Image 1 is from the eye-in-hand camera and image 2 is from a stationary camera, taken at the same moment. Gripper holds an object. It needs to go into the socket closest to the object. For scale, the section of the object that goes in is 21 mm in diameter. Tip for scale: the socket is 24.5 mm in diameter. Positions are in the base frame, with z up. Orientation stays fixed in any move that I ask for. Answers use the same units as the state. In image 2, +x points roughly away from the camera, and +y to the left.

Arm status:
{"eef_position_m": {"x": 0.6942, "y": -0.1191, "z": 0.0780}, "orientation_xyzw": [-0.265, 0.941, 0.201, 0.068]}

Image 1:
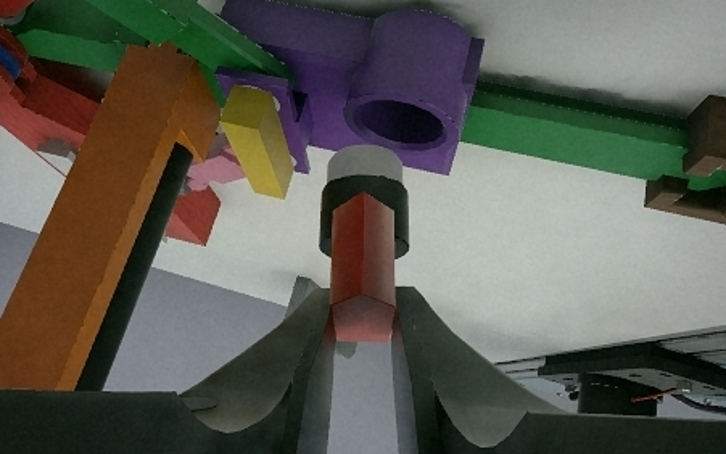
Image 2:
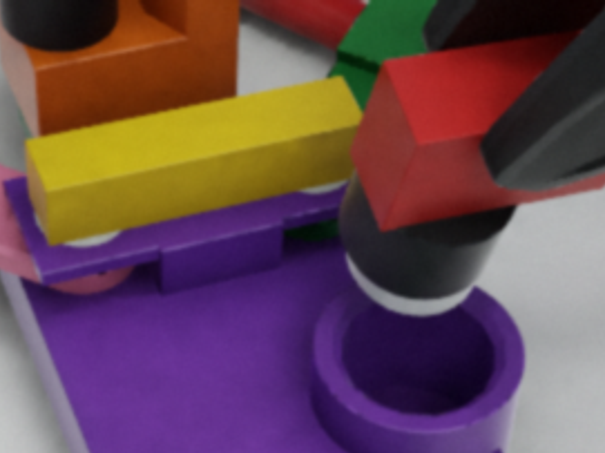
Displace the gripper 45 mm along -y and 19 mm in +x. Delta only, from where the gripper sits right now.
{"x": 0.0190, "y": -0.0450, "z": 0.0000}
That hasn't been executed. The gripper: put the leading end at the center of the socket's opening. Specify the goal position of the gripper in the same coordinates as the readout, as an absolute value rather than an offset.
{"x": 0.6881, "y": -0.1225, "z": 0.0653}
